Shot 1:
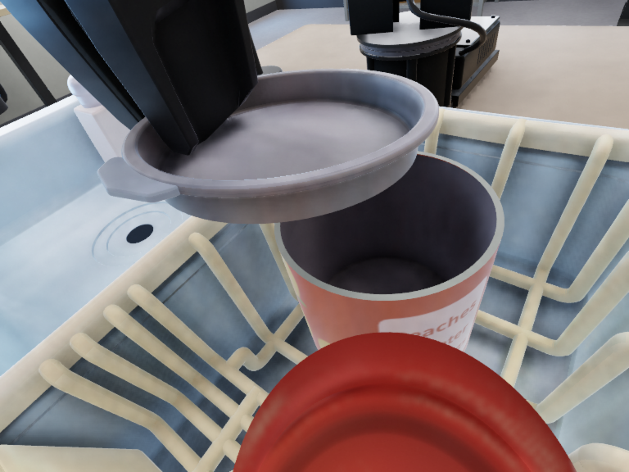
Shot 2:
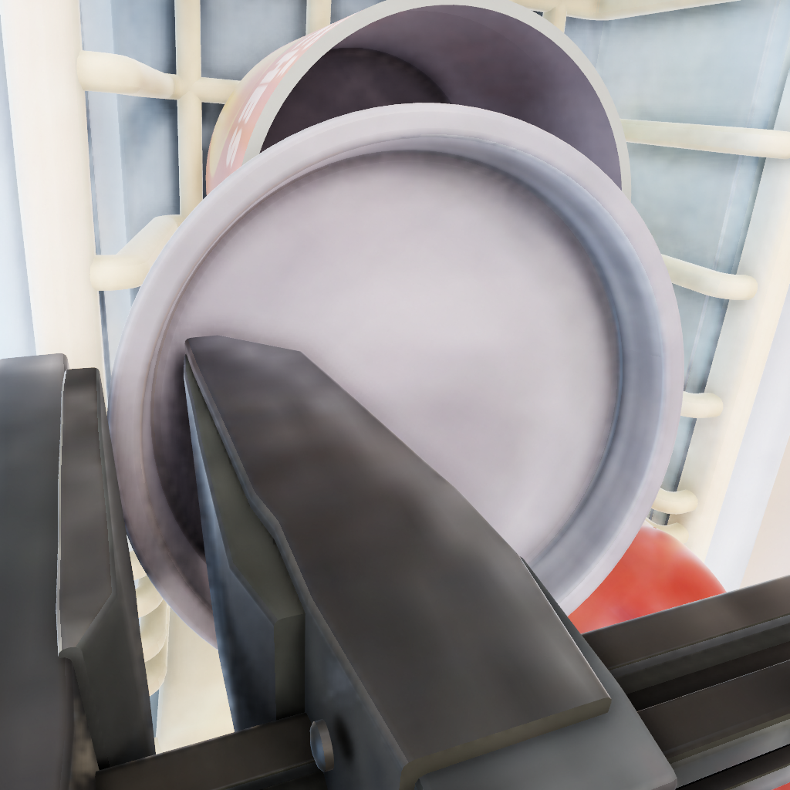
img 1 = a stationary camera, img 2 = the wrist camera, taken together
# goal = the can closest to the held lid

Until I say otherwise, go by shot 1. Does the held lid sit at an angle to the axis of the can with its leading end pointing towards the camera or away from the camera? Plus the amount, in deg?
Towards, 5 deg
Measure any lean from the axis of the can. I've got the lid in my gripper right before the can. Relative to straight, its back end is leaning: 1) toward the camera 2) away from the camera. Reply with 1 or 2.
2
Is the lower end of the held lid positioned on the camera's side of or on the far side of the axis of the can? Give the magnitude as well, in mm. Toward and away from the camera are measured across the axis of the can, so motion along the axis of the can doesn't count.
Camera's side, 4.1 mm
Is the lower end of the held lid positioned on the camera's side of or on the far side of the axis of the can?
Camera's side
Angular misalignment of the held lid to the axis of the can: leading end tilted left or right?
Left
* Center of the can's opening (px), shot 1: (381, 209)
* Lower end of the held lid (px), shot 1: (286, 147)
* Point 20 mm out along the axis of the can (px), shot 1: (378, 148)
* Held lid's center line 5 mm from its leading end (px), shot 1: (282, 126)
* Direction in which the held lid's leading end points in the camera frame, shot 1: [0.10, 0.77, 0.63]
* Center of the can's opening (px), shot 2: (449, 231)
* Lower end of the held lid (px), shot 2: (407, 408)
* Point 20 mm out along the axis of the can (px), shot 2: (511, 258)
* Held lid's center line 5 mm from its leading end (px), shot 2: (423, 420)
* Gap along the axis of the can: 26.8 mm
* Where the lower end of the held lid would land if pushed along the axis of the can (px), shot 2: (347, 339)
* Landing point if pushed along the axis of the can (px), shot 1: (307, 229)
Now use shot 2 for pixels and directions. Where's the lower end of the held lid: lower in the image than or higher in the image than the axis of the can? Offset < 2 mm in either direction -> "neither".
Lower
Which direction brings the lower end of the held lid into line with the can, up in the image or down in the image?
Up
